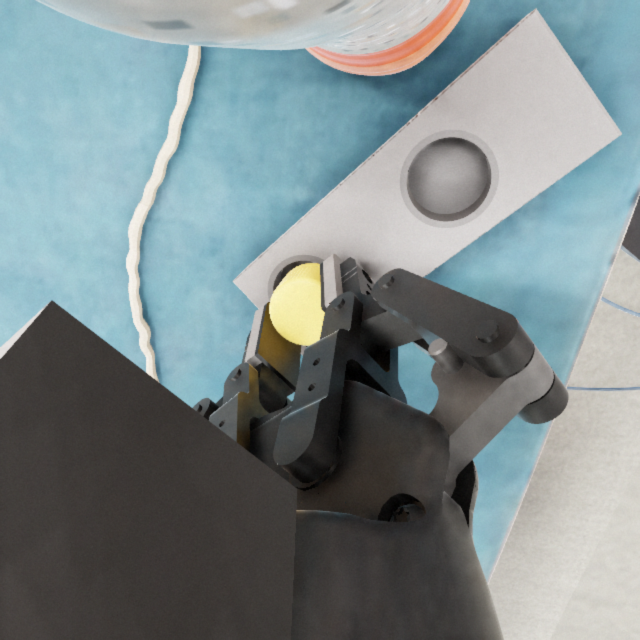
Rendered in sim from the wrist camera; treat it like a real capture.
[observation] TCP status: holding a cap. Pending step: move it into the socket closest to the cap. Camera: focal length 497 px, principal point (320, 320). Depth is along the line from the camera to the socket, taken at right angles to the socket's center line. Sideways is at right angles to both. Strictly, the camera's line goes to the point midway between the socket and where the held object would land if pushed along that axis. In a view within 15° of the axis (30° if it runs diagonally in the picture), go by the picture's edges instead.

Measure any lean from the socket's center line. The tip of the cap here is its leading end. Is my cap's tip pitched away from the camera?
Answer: Yes.
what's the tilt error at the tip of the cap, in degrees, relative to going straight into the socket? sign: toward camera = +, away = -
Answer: -4°
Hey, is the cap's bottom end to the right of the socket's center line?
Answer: yes
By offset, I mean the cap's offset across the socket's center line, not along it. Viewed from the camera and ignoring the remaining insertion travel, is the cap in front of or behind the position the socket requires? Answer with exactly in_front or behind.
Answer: in_front
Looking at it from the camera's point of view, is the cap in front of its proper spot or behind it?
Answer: front
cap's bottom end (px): (313, 296)
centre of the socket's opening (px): (306, 294)
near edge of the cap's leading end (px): (330, 268)
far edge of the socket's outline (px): (291, 320)
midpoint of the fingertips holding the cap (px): (310, 306)
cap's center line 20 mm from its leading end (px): (304, 313)
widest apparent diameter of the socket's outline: 70 px
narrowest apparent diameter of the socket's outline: 63 px
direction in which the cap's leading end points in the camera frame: [0.17, -0.36, 0.92]
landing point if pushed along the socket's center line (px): (315, 294)
